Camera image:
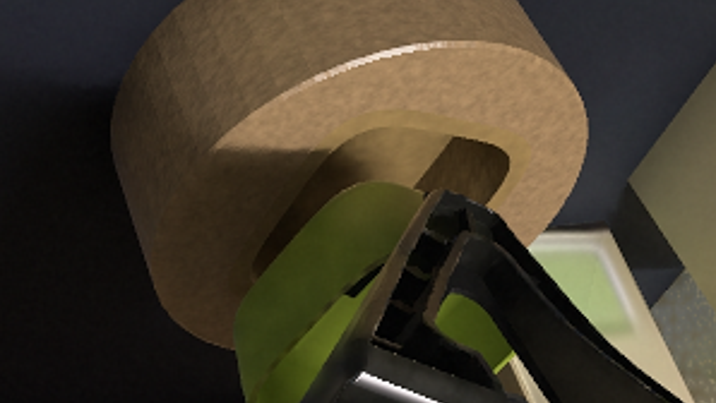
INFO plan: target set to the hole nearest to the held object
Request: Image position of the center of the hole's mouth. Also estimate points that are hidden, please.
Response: (381, 220)
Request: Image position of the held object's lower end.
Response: (362, 272)
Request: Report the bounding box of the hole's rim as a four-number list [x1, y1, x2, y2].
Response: [250, 127, 508, 298]
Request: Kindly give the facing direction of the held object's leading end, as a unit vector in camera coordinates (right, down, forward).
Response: [-0.33, -0.67, 0.66]
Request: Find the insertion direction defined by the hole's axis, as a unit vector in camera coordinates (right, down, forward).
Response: [-0.38, -0.76, 0.53]
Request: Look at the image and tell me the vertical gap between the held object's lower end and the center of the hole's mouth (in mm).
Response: 13.0 mm
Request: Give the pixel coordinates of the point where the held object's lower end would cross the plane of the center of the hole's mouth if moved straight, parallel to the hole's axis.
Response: (338, 219)
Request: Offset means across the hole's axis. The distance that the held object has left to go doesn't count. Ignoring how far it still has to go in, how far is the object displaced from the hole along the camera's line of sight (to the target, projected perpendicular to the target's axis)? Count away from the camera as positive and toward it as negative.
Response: -6.8 mm
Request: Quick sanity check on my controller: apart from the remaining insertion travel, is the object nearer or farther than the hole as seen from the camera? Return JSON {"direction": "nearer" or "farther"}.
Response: {"direction": "nearer"}
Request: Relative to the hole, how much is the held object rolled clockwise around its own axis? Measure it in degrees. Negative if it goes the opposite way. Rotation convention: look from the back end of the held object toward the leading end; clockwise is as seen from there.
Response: 10
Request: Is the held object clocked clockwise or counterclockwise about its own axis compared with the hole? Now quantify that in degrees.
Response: Clockwise, 10 deg
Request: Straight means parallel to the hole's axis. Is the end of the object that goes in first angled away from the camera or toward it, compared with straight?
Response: away
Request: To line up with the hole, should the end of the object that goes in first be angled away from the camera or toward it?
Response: toward
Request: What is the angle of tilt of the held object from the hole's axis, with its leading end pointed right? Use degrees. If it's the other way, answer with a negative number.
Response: 1
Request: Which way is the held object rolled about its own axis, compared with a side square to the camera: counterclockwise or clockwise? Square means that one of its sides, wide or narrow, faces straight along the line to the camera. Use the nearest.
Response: Counterclockwise
